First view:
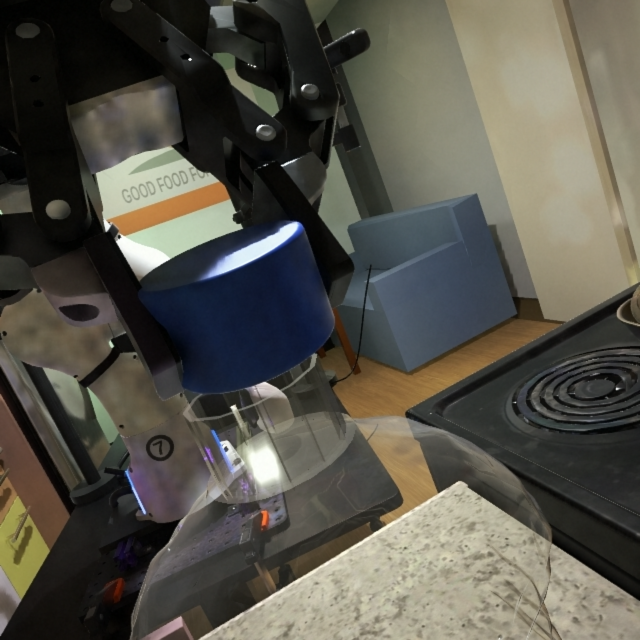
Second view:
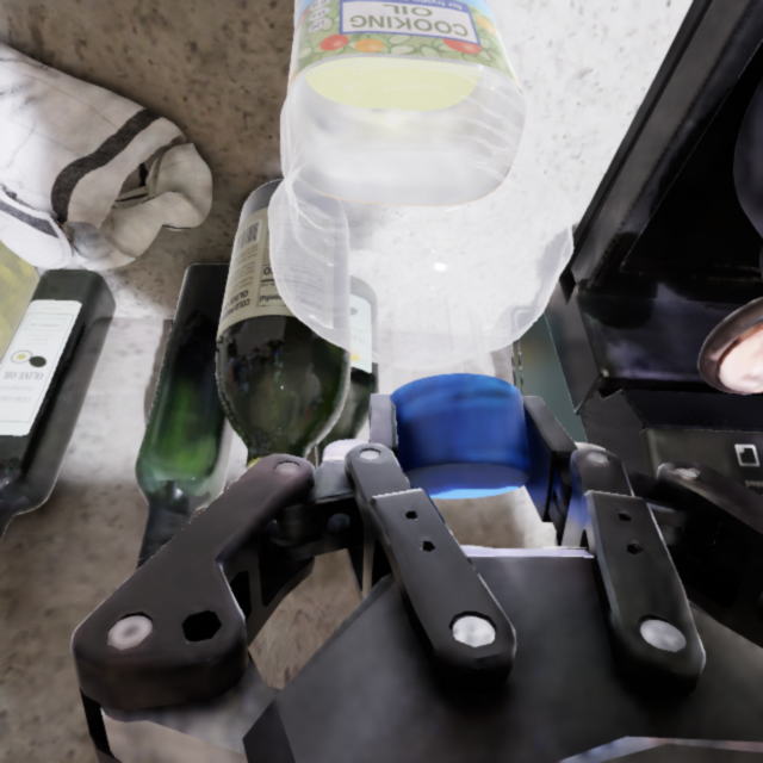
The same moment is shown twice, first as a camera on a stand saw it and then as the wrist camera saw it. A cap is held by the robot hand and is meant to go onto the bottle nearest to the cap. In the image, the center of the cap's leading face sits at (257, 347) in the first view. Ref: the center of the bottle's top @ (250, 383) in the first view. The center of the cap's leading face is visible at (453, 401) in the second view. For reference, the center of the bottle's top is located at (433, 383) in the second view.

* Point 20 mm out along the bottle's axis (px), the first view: (218, 311)
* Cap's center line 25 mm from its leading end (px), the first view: (219, 257)
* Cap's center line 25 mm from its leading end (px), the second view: (457, 478)
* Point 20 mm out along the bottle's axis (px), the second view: (439, 438)
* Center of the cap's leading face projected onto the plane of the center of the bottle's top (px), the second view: (450, 382)
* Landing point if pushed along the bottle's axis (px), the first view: (268, 373)
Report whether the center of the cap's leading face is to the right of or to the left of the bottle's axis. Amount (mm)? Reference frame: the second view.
Right, 5 mm
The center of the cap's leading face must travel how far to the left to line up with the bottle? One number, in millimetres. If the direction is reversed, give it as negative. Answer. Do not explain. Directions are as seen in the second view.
5
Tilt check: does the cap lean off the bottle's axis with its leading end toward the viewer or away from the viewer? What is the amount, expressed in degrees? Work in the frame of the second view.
Toward, 10 degrees
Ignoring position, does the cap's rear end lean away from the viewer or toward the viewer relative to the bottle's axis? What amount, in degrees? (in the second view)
Away, 10 degrees
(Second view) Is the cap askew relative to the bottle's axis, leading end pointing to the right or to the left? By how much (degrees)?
Right, 4 degrees
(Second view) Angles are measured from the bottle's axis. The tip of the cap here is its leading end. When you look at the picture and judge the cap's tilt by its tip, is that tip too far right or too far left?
The tip is too far right.
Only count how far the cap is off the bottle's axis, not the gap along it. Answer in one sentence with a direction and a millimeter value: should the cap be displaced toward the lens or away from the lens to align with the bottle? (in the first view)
It should be displaced 2 mm toward the lens.
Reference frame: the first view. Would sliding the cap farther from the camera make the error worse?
Yes
